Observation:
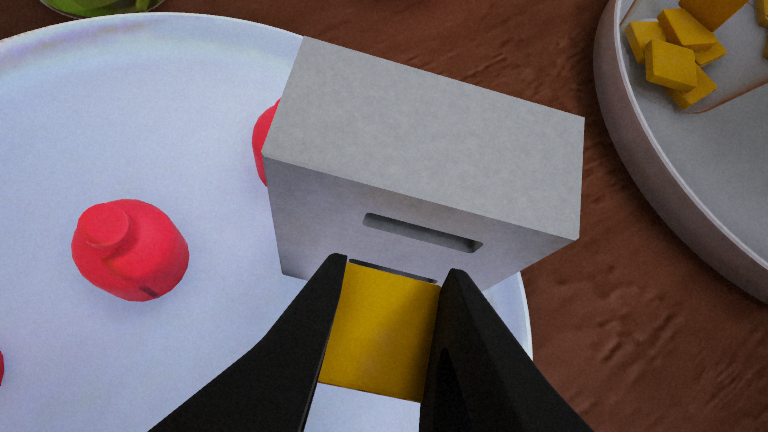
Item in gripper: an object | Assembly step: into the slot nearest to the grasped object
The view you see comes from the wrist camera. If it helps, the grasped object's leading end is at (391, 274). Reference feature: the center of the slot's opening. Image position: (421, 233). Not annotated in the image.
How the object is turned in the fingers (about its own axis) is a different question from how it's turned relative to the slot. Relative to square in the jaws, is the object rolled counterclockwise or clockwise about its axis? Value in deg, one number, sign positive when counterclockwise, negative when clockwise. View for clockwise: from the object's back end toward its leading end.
-6.3

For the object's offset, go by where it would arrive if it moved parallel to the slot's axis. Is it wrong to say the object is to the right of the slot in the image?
Yes

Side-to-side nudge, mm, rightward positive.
4.5 mm

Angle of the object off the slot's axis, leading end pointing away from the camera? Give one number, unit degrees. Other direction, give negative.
-4.1

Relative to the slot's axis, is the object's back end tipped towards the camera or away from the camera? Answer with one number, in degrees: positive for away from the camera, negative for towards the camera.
4.1

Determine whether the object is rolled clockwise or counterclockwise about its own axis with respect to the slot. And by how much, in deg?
5.9 degrees clockwise

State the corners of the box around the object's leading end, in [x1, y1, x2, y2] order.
[335, 258, 447, 289]

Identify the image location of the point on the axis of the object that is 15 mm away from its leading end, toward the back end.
(376, 349)

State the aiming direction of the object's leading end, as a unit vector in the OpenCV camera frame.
[0.19, -0.93, 0.32]

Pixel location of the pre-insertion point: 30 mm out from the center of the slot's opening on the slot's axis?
(393, 380)

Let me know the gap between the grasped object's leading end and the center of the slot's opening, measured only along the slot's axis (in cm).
1.02

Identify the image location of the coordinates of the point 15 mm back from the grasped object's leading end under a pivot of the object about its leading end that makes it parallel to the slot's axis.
(375, 349)

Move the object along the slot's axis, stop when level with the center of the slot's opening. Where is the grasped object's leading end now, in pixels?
(401, 229)

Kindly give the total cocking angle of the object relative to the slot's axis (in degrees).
4.2
